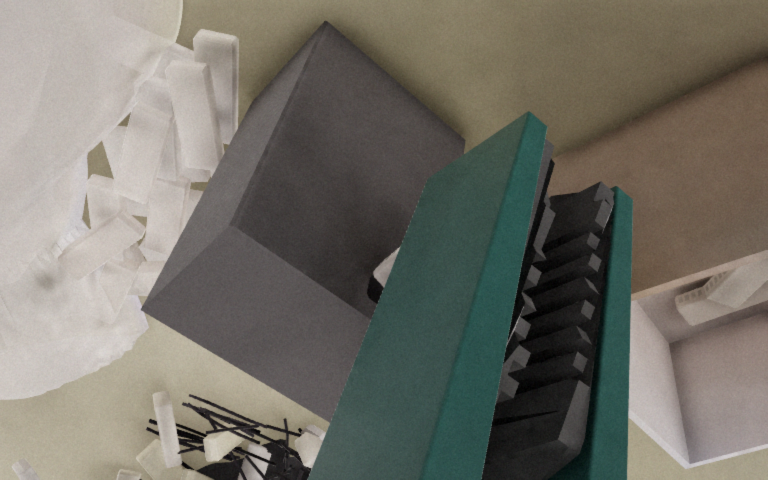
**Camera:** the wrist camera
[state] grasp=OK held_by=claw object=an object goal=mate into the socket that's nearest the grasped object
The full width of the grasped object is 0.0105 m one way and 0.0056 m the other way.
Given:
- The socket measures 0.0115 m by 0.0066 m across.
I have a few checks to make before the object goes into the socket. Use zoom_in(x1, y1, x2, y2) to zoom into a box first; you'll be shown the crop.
zoom_in(340, 250, 450, 360)
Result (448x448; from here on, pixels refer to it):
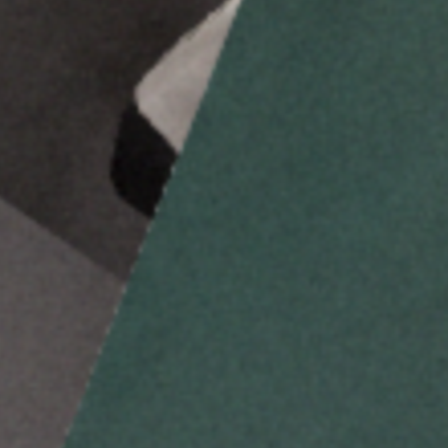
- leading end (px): [213, 154]
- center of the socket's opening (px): [206, 200]
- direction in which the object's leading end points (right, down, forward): [-0.65, 0.55, 0.52]
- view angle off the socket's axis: 51 deg
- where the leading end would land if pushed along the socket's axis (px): [192, 168]
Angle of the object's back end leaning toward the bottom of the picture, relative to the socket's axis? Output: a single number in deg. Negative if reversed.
-3
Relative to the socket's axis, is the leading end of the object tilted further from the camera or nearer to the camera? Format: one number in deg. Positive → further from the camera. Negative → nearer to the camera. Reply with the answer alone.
-5
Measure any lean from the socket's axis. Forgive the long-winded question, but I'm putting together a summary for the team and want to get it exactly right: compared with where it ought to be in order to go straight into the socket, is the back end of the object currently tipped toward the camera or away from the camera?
Away
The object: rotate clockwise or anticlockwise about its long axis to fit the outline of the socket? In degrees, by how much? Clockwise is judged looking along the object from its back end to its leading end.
anticlockwise, 20 deg
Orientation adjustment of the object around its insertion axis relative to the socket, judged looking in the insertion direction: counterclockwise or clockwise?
counterclockwise
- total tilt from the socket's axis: 6 deg
